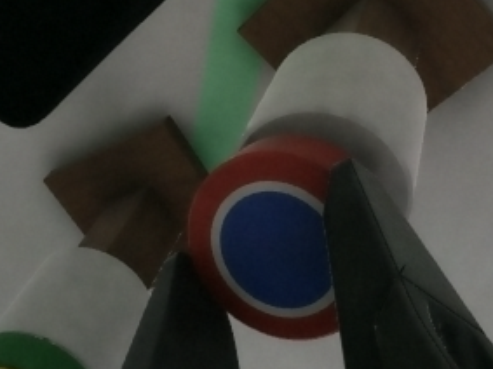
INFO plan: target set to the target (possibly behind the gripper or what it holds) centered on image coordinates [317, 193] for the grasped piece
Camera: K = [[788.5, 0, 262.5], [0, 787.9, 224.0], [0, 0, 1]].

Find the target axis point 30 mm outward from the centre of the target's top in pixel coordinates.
(287, 279)
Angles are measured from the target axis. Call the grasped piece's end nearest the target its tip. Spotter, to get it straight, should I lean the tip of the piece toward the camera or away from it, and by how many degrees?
Toward the camera, 8.4°
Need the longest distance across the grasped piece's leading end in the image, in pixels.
193 px
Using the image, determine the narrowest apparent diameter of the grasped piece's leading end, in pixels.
166 px
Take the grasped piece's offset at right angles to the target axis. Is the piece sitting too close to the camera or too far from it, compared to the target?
Too far
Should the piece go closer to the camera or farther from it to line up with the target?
Closer
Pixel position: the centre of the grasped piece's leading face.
(300, 226)
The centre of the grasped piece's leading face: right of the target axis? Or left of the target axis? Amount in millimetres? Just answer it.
Left, 1.1 mm
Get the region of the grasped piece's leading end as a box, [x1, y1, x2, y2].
[214, 133, 395, 312]
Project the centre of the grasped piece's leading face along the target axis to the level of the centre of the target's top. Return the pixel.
(307, 208)
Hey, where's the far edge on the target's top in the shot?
(293, 262)
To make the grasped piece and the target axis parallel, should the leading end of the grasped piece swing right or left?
Left
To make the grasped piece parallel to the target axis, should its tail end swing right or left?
Right
